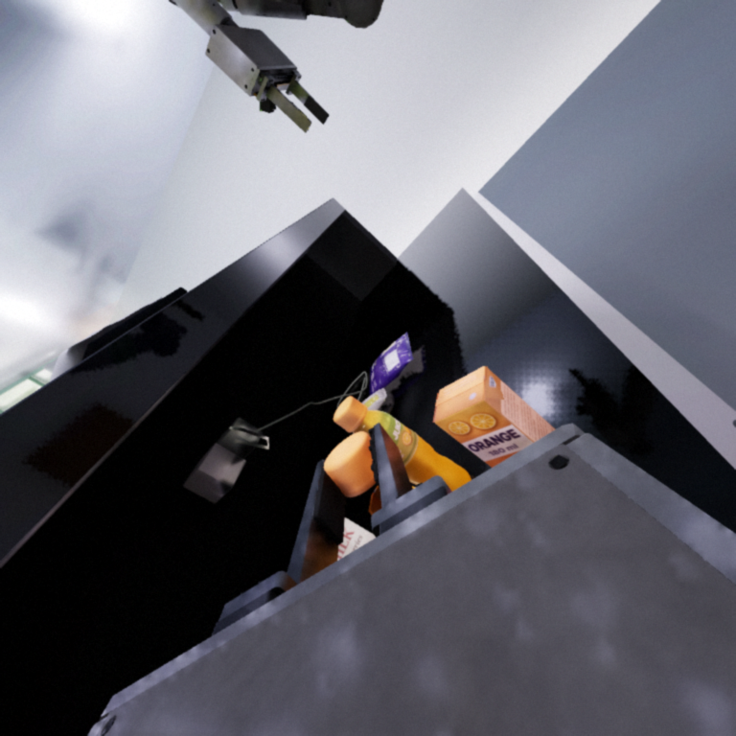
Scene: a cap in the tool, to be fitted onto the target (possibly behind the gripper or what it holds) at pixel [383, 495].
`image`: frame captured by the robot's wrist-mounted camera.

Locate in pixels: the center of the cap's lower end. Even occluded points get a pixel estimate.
x=365, y=474

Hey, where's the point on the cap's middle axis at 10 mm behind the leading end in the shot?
x=354, y=461

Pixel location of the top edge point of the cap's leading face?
x=385, y=454

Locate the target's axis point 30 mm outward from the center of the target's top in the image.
x=340, y=468

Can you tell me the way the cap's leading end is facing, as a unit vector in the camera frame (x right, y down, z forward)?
[0.60, 0.78, 0.19]

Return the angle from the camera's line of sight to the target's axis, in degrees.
59

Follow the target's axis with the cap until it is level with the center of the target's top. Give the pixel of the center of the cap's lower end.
x=383, y=486

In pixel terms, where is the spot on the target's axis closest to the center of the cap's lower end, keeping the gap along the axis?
x=365, y=483

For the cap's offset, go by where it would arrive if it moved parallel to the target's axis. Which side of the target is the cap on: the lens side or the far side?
the far side

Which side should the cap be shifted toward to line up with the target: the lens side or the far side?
the lens side

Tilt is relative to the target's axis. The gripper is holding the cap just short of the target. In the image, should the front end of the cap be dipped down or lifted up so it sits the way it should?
up

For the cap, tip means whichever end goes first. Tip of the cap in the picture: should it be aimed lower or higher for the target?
higher
